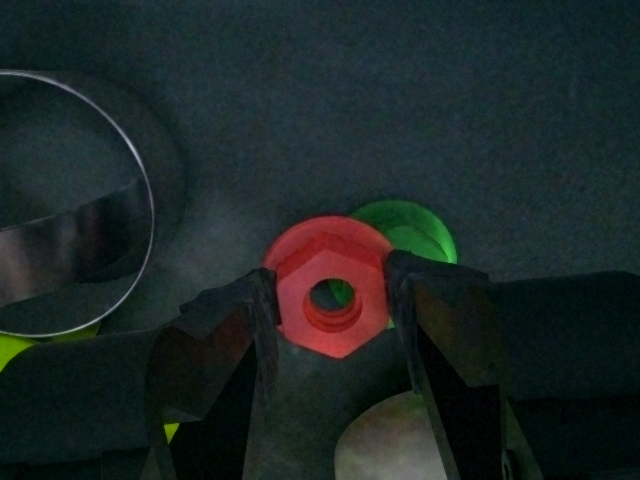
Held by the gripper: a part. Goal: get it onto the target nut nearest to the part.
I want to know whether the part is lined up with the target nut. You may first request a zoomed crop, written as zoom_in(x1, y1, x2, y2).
zoom_in(140, 70, 510, 440)
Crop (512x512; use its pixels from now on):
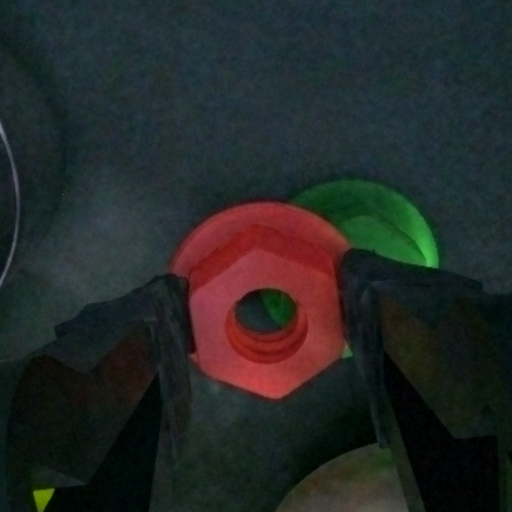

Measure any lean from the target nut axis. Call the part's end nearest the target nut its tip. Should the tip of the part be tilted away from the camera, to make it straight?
Yes

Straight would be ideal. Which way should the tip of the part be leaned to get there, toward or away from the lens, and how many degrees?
Away from the lens, 4.0°

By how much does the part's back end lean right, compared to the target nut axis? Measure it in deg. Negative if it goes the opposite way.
0.4
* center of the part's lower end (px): [264, 294]
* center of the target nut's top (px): [354, 288]
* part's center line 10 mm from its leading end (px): [266, 318]
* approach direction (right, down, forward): [0.01, -0.26, 0.97]
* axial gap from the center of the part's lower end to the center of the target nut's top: 2 mm
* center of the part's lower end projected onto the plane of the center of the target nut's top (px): [264, 292]
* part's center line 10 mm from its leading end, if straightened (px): [265, 314]
